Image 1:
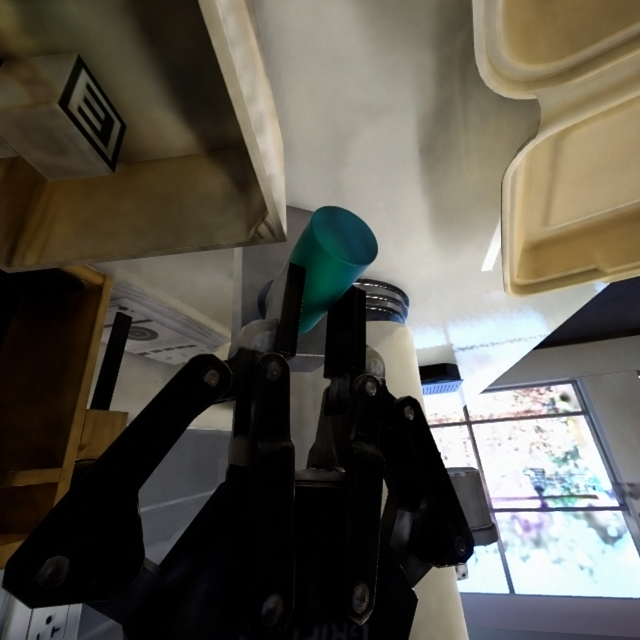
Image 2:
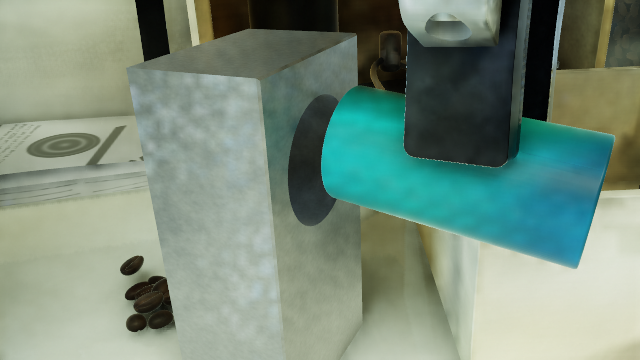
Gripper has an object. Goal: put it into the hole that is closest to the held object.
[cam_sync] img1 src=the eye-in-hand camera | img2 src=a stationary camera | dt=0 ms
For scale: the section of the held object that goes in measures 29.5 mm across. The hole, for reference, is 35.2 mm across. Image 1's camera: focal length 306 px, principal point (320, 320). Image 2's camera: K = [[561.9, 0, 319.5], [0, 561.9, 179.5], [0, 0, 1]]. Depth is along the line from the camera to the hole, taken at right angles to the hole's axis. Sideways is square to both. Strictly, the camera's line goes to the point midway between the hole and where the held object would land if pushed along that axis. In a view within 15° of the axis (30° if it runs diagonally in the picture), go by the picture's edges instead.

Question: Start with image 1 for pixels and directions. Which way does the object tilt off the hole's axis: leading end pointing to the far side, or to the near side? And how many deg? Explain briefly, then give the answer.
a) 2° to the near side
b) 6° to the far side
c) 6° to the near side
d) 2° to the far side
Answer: If it were straight, the object would be seen about 31° from end-on
It's seen about 37° from end-on
Its back end leans 37 - 31 = 6° to the far side, so its leading end points to the near side
Final answer: c
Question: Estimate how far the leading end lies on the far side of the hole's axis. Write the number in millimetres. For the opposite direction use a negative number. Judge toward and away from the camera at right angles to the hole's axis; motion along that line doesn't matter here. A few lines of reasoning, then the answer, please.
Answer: Image 1: leading end at (291, 309), hole at (288, 305)
Image 2: leading end at (348, 142), hole at (321, 160)
Let g be the gap along the axis, d the offset away from image 1's camera, and s the offset to the right in image 1
s ≈ 2.5 mm
In image 1 it looks -0.7 mm out along the axis: 0.52 g + 0.85 d - 0.01 s = -0.7
In image 2 it looks 6.2 mm out along the axis: 0.9 g - 0.07 d - 0.42 s = 6.2
Solving: g = 7.6 mm, d = -5.5 mm
Final answer: -5.5
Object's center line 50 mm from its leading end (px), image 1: (335, 248)
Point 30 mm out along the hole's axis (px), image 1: (307, 278)
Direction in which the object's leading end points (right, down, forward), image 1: [-0.42, 0.46, 0.78]
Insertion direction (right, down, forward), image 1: [-0.39, 0.39, 0.84]
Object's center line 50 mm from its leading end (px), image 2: (553, 192)
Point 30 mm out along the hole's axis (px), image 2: (432, 177)
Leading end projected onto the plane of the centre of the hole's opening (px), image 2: (321, 138)
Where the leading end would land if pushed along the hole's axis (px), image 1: (287, 314)
